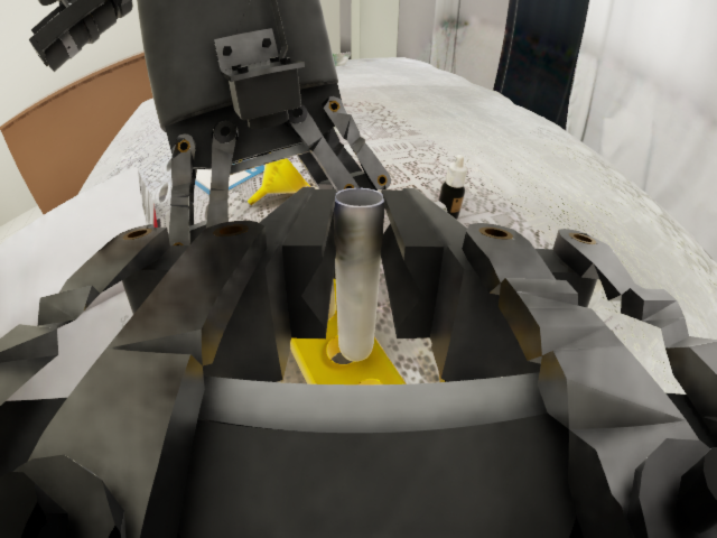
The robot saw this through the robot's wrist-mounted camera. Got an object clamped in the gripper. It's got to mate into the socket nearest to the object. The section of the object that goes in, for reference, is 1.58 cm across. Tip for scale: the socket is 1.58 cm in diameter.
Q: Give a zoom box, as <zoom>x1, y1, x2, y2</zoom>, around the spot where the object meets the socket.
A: <zoom>280, 240, 460, 420</zoom>
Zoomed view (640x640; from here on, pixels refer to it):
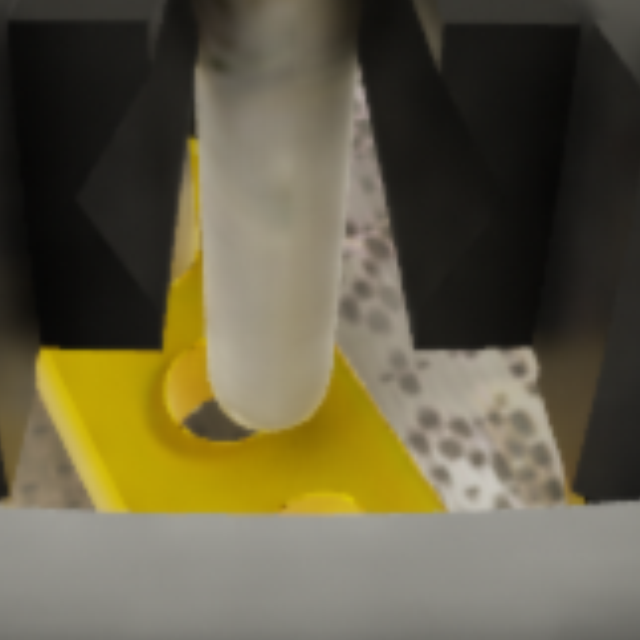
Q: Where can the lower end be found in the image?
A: (269, 398)
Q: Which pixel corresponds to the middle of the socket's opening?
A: (225, 388)
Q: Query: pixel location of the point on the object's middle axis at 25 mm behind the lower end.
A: (272, 261)
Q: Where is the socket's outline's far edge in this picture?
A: (224, 338)
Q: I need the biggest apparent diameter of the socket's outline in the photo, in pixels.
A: 116
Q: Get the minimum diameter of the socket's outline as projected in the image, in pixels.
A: 101
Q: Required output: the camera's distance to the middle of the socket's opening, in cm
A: 15.5 cm
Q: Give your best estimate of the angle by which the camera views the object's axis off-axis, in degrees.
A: 40
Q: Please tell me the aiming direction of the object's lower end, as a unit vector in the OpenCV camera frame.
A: [-0.02, 0.82, 0.58]
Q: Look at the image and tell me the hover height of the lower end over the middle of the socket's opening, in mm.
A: 5
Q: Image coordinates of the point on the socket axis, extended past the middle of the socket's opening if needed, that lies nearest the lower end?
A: (224, 371)
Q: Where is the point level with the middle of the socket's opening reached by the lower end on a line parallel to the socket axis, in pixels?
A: (269, 415)
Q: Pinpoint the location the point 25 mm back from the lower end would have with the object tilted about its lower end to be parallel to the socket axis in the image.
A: (269, 298)
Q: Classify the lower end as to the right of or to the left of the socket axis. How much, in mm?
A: 6 mm right
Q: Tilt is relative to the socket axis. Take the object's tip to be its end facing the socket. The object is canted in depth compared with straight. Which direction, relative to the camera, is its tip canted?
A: Toward the camera
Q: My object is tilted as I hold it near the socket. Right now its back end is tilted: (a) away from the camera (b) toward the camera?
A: a
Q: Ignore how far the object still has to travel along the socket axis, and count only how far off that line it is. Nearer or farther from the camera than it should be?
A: nearer
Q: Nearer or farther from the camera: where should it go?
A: farther
